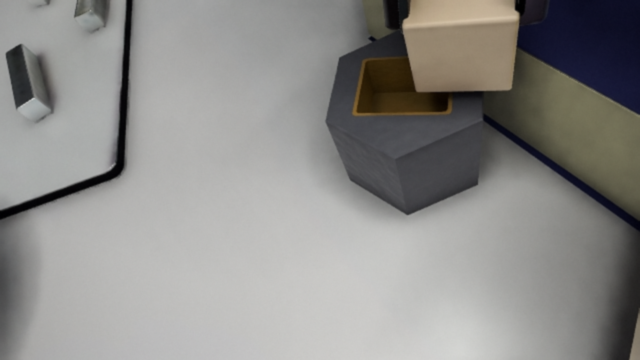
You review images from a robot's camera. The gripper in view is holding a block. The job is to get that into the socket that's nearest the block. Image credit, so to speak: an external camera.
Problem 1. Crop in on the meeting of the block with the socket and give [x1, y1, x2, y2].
[260, 0, 620, 360]
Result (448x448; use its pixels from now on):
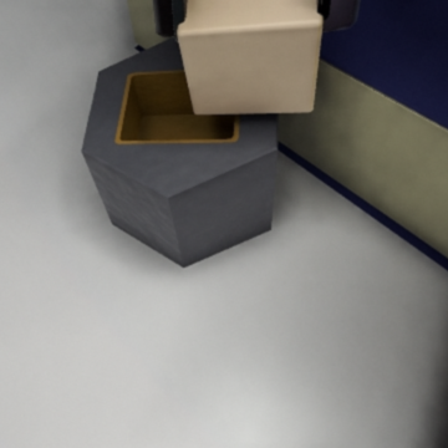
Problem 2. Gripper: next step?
Tilt the block's upper end 6° to the far side, pivoting on its leading end. Shift the block 18.6 mm left. Then slide it straight in.
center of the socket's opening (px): [179, 105]
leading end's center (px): [253, 78]
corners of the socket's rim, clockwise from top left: [131, 75], [238, 69], [233, 139], [119, 140]
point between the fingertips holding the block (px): [250, 13]
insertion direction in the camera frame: [0.26, 0.49, 0.83]
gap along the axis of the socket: 5.9 mm
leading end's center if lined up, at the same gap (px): [176, 89]
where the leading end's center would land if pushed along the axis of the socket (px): [253, 94]
